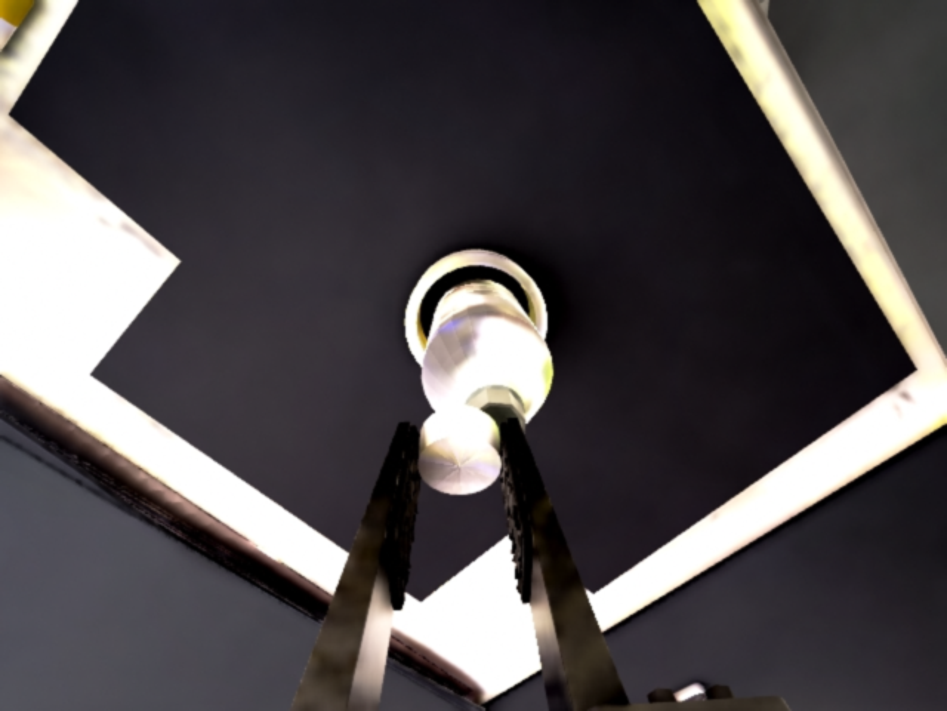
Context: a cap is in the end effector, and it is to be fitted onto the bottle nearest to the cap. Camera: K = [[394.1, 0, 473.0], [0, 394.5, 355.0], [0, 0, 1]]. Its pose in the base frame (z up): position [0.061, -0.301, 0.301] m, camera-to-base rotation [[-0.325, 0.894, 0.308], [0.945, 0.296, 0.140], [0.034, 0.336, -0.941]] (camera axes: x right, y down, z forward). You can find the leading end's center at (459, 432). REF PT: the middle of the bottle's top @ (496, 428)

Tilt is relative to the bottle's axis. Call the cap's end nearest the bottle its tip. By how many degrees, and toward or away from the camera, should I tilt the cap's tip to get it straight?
12 degrees, away from the camera.

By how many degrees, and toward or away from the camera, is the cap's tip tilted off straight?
12 degrees, toward the camera.

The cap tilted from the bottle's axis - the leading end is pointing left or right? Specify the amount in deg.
2° right

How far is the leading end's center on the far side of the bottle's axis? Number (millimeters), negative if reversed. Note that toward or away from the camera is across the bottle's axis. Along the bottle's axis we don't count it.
-3

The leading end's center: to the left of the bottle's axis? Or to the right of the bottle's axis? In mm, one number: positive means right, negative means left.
-14

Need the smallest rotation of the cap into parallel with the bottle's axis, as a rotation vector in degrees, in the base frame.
[3, -11, 0]

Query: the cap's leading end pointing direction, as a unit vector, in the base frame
[-0.20, -0.06, -0.98]

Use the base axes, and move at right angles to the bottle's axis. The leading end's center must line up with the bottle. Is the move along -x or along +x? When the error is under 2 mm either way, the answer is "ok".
-x

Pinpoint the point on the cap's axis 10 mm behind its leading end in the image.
(459, 452)

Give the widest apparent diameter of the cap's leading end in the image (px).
76

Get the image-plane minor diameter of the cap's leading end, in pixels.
57

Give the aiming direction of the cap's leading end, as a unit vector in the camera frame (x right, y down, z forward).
[-0.02, -0.52, 0.85]

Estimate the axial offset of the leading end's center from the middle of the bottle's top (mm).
6

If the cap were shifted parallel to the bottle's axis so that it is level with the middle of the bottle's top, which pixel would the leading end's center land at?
(459, 424)
